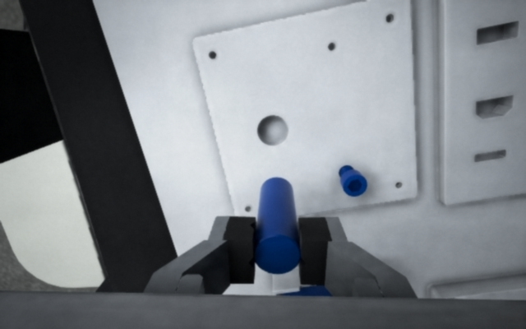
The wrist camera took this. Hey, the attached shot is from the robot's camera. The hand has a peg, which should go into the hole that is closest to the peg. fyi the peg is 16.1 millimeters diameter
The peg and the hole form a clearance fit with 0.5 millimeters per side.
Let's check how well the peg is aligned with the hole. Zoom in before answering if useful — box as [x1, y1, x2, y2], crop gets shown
[170, 90, 360, 280]
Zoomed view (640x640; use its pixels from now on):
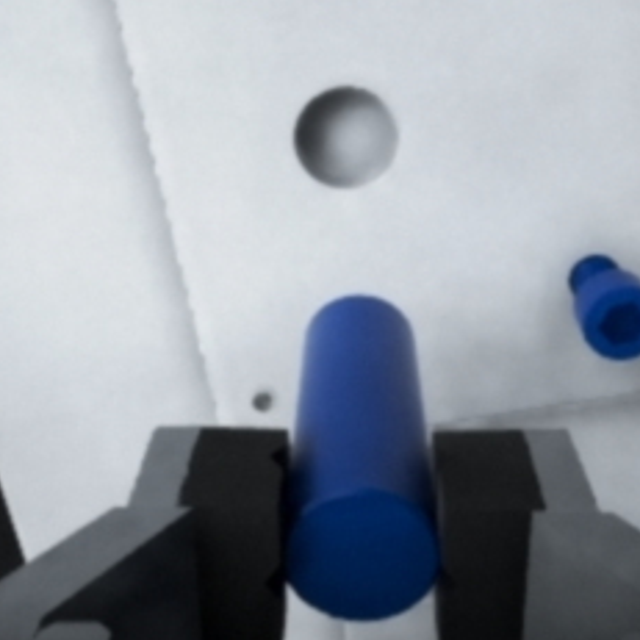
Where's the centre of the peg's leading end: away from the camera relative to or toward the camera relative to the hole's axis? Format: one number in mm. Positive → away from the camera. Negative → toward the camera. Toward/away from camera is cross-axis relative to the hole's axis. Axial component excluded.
+23.2
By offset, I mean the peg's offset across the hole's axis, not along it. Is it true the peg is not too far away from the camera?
No
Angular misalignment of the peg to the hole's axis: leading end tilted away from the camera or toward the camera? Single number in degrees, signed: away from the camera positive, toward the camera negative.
-1
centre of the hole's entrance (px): (346, 139)
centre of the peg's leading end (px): (359, 344)
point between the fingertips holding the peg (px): (360, 474)
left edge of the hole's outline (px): (294, 139)
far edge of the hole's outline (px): (346, 189)
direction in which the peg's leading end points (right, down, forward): [0.04, -0.35, 0.94]
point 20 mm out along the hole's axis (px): (345, 169)
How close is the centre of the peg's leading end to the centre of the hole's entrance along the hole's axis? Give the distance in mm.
Unclear from nearly end-on: roughly 27 to 45 mm. A side view would settle it.
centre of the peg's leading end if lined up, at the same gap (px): (345, 190)
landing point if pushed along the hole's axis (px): (358, 270)
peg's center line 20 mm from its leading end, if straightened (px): (360, 410)
